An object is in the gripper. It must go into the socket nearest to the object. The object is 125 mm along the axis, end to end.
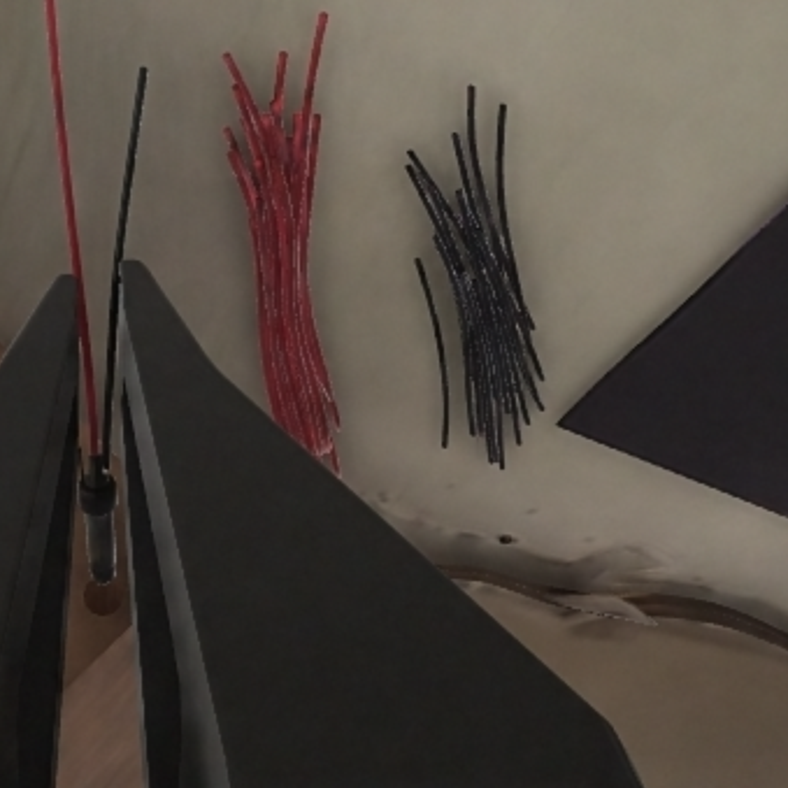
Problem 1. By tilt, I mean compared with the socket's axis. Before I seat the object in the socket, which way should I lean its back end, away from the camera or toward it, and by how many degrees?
Toward the camera, by 19 degrees.
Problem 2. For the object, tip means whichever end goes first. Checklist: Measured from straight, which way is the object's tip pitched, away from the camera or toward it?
The tip is pitched 19° toward the camera.
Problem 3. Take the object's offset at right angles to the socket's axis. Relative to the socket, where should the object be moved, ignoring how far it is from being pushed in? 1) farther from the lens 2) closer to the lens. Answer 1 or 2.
1
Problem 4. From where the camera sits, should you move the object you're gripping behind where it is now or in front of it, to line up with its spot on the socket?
Behind
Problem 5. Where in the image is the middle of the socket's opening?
(105, 594)
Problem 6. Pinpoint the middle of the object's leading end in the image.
(103, 577)
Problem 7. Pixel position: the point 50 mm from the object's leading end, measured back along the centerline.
(83, 238)
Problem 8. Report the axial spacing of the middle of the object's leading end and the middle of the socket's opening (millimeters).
18.7 mm
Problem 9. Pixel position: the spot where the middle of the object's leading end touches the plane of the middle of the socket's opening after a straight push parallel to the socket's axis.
(110, 654)
